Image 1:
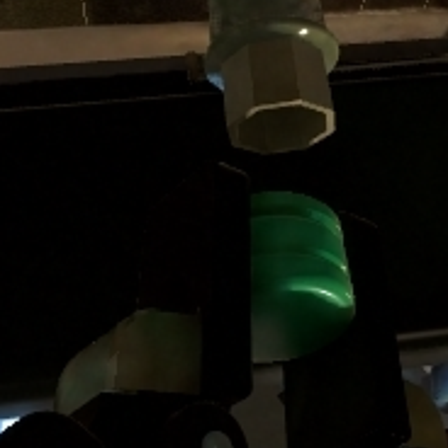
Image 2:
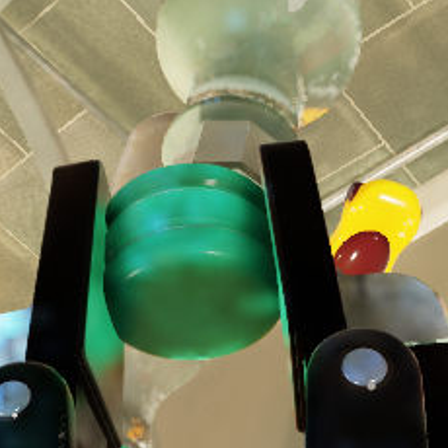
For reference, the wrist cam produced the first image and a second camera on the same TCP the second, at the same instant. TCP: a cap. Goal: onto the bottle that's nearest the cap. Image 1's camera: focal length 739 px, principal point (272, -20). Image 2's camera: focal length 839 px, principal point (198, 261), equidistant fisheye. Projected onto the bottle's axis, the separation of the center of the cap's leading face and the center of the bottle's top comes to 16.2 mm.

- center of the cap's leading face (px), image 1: (268, 235)
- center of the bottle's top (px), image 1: (281, 128)
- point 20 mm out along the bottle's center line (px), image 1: (296, 236)
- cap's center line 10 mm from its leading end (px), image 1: (273, 287)
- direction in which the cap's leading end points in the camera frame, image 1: [-0.10, -0.61, 0.79]
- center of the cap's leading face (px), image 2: (189, 224)
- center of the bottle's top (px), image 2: (222, 208)
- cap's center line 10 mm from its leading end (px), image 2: (191, 276)
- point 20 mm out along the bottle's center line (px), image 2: (206, 288)
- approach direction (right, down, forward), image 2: [0.15, -0.65, 0.74]
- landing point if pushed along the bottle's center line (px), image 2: (204, 163)
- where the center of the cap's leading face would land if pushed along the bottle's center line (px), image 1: (258, 152)

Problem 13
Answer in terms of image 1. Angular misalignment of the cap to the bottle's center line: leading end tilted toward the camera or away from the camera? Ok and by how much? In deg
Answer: away, 14 degrees

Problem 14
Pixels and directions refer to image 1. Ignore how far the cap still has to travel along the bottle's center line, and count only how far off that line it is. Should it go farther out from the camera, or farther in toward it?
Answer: Farther in toward the camera, 8.3 mm.
